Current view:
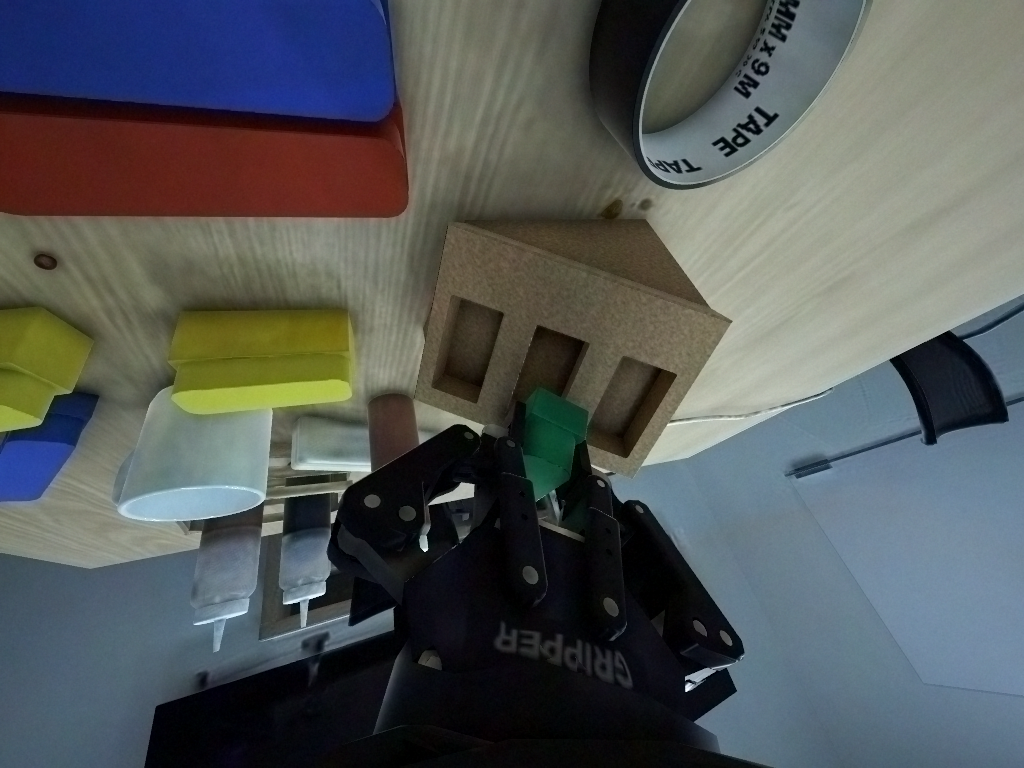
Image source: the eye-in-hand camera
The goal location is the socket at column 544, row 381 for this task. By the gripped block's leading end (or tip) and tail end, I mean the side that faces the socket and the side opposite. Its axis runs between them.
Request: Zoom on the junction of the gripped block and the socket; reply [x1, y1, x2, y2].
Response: [430, 250, 720, 540]
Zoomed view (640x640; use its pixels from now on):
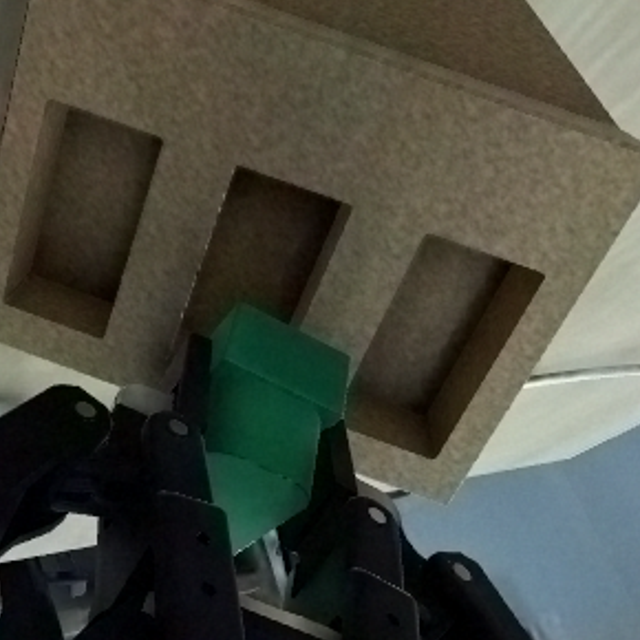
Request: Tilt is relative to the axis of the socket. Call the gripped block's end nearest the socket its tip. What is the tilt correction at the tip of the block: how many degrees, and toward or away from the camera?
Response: 22° away from the camera
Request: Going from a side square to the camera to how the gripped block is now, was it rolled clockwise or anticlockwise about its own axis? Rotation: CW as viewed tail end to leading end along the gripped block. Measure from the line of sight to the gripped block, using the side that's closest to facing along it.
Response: clockwise
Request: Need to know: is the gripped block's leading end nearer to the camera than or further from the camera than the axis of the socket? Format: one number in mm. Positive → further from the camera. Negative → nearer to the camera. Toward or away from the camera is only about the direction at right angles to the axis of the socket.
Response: 23.1
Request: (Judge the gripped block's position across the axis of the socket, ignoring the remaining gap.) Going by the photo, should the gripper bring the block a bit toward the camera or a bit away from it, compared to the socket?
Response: A bit toward the camera, 23.1 mm.
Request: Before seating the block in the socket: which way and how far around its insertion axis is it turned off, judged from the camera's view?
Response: clockwise 11°
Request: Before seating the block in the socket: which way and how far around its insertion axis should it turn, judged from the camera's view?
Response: counterclockwise 11°
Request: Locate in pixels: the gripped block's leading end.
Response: (238, 388)
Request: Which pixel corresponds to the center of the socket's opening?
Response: (252, 289)
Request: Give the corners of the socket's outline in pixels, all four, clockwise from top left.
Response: (234, 163), (354, 206), (268, 400), (165, 362)
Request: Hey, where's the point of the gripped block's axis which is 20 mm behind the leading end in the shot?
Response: (223, 450)
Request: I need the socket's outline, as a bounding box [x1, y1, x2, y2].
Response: [165, 163, 354, 400]
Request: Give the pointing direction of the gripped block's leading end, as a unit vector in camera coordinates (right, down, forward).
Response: [0.24, -0.71, 0.66]
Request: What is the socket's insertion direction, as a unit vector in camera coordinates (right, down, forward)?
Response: [0.17, -0.41, 0.89]
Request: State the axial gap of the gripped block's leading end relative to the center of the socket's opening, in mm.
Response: 14.2 mm
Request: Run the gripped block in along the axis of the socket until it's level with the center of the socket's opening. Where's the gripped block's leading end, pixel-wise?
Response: (243, 362)
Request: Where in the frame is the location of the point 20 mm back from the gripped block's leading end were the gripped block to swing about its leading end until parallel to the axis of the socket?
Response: (229, 430)
